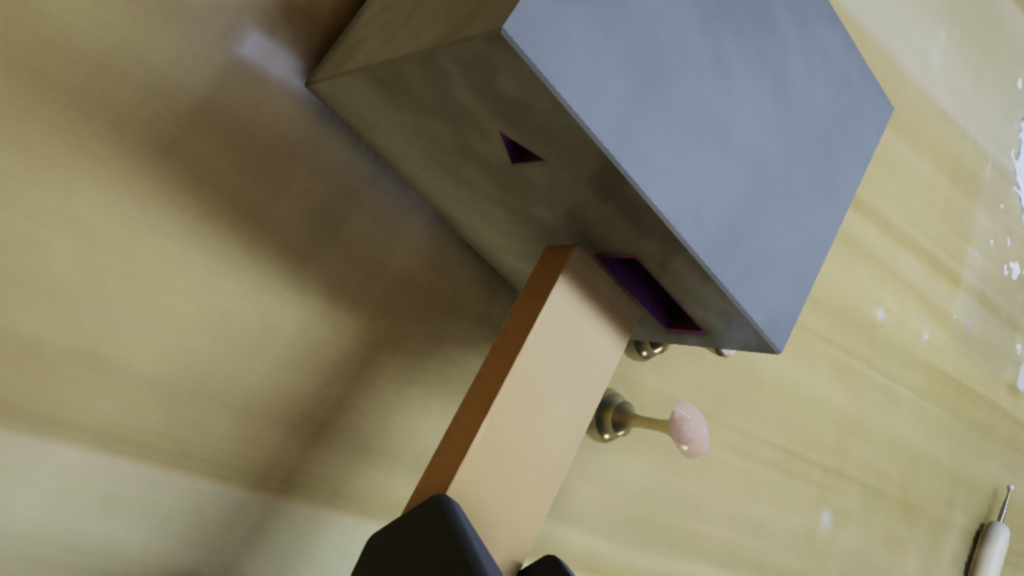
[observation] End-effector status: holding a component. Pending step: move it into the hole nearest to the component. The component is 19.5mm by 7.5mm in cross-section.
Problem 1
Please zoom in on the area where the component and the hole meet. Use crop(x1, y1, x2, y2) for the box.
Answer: crop(360, 156, 780, 576)
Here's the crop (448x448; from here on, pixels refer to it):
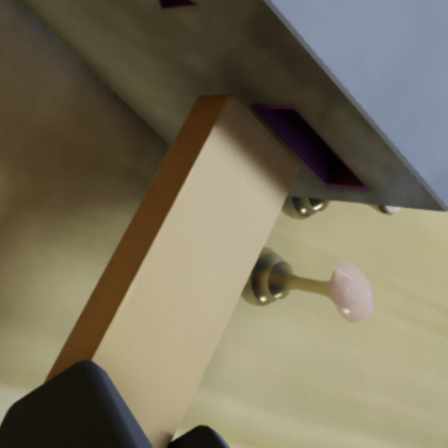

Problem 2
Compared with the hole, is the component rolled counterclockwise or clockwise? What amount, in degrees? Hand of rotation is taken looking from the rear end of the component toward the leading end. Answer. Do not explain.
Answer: 0 degrees
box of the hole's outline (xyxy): [254, 108, 365, 186]
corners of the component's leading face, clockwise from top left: (198, 92), (232, 90), (303, 166), (268, 166)

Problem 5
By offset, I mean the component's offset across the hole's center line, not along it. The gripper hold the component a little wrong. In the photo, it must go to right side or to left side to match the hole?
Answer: Right side

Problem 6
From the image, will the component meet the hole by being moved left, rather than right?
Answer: No
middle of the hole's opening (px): (310, 148)
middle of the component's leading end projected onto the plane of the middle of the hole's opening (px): (258, 116)
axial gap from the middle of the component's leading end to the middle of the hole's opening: 3 mm

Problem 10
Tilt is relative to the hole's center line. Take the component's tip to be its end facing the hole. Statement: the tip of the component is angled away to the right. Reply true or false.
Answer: false

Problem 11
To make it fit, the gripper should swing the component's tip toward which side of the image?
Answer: Right
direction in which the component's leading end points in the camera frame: [0.44, -0.80, 0.40]

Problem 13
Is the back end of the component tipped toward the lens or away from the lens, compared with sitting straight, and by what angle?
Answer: Toward the lens, 3°

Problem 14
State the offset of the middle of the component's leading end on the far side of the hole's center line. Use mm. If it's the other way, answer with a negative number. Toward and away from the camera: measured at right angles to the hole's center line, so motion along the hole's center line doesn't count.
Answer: -1
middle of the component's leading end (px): (251, 129)
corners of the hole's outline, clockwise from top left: (254, 108), (294, 109), (365, 186), (325, 183)
